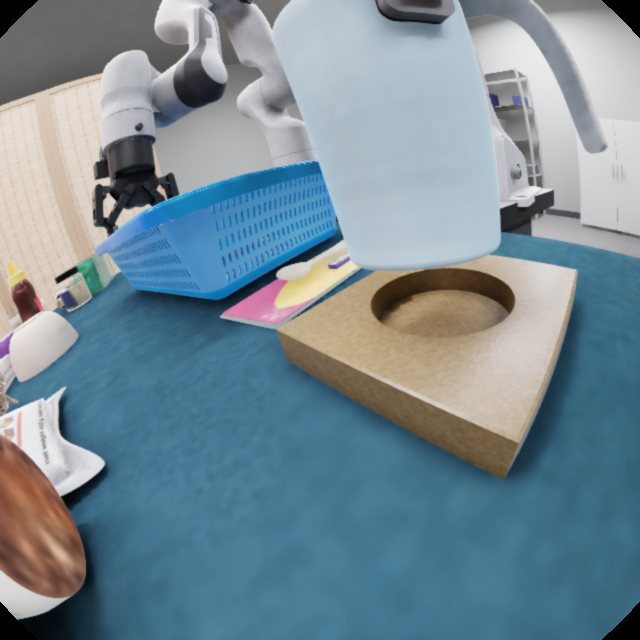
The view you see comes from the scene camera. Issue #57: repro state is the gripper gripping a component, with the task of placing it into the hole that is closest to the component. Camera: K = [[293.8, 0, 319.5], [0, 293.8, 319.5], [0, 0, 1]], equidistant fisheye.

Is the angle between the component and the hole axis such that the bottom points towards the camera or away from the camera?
Towards
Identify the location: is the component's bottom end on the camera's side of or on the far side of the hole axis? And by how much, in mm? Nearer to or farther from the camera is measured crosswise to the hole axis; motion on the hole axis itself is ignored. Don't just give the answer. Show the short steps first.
Bottom at [425, 250], hole at [442, 295]
Gap along the axis ≈ 26.0 mm
Pushed straight in, it lands at [430, 305]
Its miss has a component of 9.6 px towards the camera
Scale that way ≈ 0.99 px/mm
Offset = 9.6 / 0.99 = 9.7 mm
So: 9.7 mm to the camera's side
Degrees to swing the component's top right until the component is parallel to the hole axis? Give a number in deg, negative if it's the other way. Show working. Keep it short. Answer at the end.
Bottom at [425, 250]
50 mm back along its center line: [401, 131]
If it were straight, that would be at [404, 128]
The difference has a component of 3.9 px left
At about 2.55 px/mm, that's 3.9 / 2.55 = 1.5 mm
Its top leans asin(1.5 / 50) = 2° that way, so its bottom points right
So: 2
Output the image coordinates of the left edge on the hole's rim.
[371, 299]
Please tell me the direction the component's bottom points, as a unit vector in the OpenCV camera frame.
[0.23, 0.90, 0.37]
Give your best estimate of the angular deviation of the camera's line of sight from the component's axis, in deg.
78
